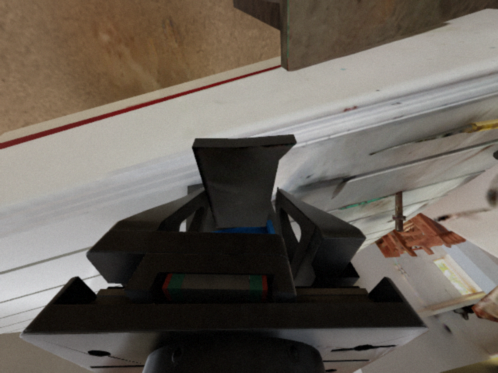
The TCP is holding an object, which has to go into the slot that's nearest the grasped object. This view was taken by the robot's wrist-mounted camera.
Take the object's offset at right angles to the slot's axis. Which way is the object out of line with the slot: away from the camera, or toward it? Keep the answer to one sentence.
It is out of line away from the camera.
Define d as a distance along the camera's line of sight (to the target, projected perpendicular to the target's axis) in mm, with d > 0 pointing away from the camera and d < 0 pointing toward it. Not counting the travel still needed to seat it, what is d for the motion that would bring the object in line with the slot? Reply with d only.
-11.4
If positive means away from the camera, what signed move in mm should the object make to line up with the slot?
-11.4 mm
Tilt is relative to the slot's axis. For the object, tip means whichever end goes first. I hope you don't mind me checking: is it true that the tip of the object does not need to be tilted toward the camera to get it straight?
Yes
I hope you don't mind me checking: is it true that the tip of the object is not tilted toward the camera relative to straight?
No
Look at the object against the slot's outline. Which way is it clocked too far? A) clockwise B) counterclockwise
A
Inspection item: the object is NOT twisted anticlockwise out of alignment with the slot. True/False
True
